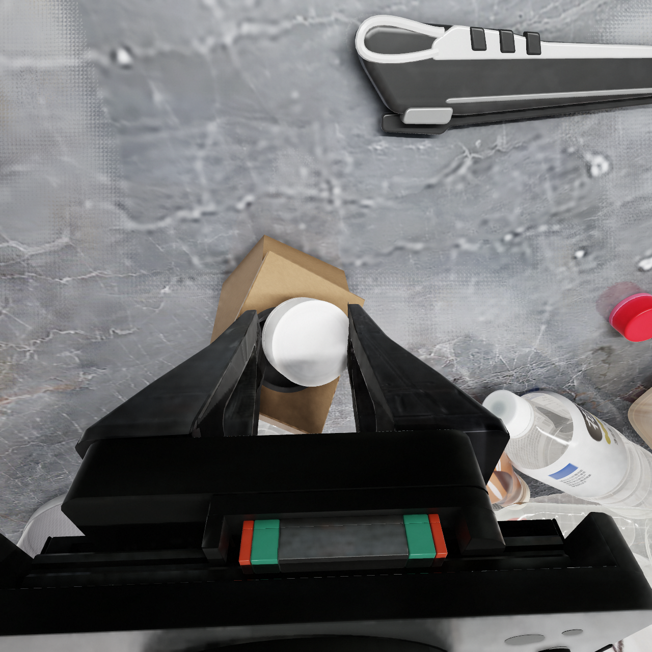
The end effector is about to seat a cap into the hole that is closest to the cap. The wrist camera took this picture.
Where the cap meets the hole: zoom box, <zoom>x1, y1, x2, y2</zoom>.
<zoom>200, 240, 370, 410</zoom>
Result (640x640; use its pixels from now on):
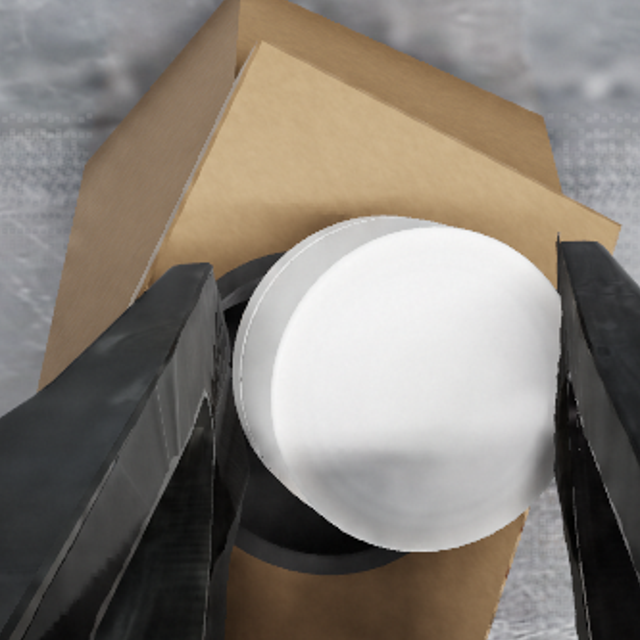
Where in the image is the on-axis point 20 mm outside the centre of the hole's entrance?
(382, 361)
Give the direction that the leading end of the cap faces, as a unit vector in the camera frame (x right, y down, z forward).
[-0.34, -0.11, 0.93]
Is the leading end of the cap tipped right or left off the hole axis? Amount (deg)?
0°
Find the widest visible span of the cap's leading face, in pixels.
302
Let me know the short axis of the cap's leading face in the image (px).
286
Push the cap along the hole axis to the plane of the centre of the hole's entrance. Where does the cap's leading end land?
(326, 411)
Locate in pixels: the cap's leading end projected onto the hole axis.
(380, 363)
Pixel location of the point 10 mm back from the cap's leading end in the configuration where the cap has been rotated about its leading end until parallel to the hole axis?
(415, 340)
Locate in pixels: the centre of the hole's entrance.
(325, 407)
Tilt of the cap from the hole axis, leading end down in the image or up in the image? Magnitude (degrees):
23° up
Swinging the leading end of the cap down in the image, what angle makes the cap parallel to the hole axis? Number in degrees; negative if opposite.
23
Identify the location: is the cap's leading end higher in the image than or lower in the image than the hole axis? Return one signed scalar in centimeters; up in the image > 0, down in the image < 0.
-0.04
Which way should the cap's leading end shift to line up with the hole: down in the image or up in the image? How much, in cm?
0.04 cm up
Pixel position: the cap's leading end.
(382, 366)
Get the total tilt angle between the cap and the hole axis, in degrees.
23
